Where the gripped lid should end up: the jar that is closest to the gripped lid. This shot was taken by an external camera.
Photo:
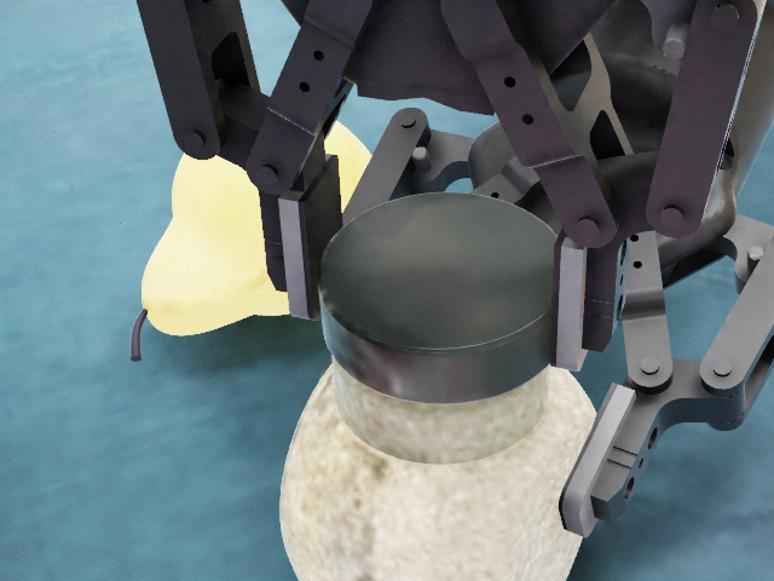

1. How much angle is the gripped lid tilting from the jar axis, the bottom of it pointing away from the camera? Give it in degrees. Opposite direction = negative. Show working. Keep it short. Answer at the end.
Bottom at [445, 320]
10 mm back along its center line: [443, 290]
If it were straight, that would be at [444, 289]
The difference has a component of 0.6 px closer to the camera
At about 2.6 px/mm, that's 0.6 / 2.6 = 0.2 mm
Its back end leans asin(0.2 / 10) = 1° that way, so its bottom points farther from the camera
Answer: 1
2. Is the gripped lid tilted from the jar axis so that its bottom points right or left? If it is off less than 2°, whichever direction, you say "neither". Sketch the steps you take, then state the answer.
Bottom at [445, 320]
10 mm back along its center line: [443, 290]
If it were straight, that would be at [444, 289]
The difference has a component of 0.8 px left
At about 4.11 px/mm, that's 0.8 / 4.11 = 0.2 mm
Its back end leans asin(0.2 / 10) = 1° that way, so its bottom points right
Answer: neither
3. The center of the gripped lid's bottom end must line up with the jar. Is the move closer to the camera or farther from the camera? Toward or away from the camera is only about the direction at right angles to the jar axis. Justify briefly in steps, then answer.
Bottom at [445, 320], jar at [440, 338]
Gap along the axis ≈ 4.9 mm
Pushed straight on, it lands at [445, 335]
Its miss has a component of 3.3 px farther from the camera
Scale that way ≈ 2.63 px/mm
Offset = 3.3 / 2.63 = 1.3 mm
Answer: closer
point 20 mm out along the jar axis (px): [440, 276]
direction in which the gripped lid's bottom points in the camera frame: [0.05, 0.76, 0.65]
